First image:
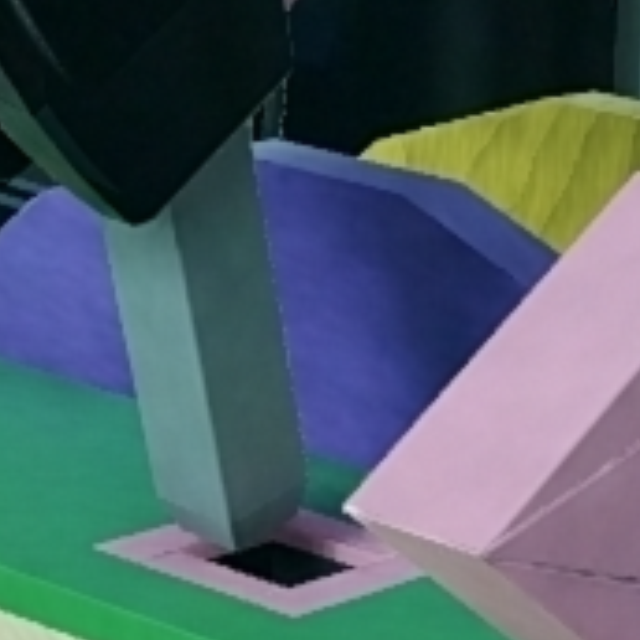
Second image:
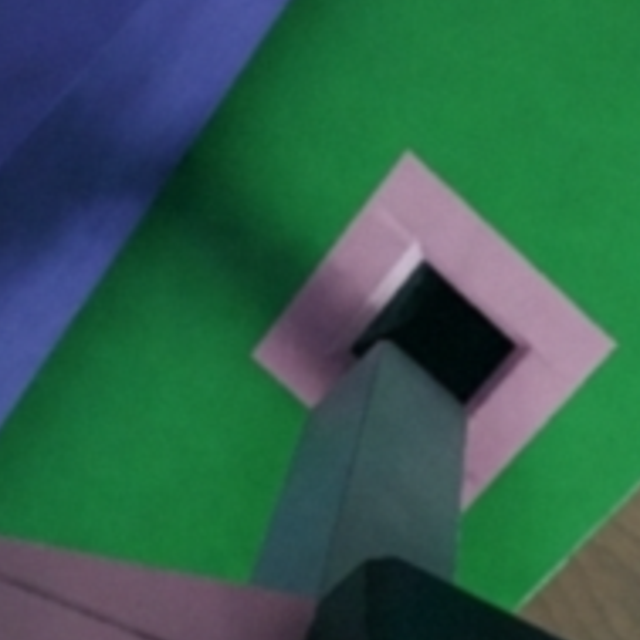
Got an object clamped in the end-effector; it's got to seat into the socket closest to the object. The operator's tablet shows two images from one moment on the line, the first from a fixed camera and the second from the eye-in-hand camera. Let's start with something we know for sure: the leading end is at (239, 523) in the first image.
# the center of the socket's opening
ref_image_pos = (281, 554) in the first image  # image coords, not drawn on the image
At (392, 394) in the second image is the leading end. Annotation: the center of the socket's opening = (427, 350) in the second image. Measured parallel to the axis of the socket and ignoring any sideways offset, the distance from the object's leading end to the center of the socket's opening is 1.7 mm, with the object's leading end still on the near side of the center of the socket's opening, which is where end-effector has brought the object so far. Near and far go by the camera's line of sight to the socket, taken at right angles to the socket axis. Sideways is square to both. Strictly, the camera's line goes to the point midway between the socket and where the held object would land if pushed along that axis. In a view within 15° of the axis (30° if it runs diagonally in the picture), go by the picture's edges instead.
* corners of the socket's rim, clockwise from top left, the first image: (182, 550), (274, 524), (379, 557), (287, 585)
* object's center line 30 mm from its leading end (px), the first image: (183, 225)
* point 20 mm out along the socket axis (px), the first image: (295, 337)
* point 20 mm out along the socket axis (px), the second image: (344, 398)
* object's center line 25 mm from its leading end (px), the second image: (360, 543)
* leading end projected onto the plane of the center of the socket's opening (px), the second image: (398, 390)
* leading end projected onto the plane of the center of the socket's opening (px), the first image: (238, 541)
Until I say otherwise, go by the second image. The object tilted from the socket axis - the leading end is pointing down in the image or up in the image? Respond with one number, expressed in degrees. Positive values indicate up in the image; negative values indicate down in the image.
17
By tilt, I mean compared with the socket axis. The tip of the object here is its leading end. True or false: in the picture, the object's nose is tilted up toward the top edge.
True
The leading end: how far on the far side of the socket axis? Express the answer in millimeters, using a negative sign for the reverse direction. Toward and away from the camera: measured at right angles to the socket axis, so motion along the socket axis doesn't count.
4
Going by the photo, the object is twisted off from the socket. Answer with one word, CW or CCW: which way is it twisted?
CW
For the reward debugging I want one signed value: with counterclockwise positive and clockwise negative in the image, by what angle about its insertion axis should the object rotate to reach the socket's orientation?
5°
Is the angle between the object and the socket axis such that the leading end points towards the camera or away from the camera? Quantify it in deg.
away, 5°
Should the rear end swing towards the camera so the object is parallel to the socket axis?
no
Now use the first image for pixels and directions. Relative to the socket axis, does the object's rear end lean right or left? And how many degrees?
left, 12°
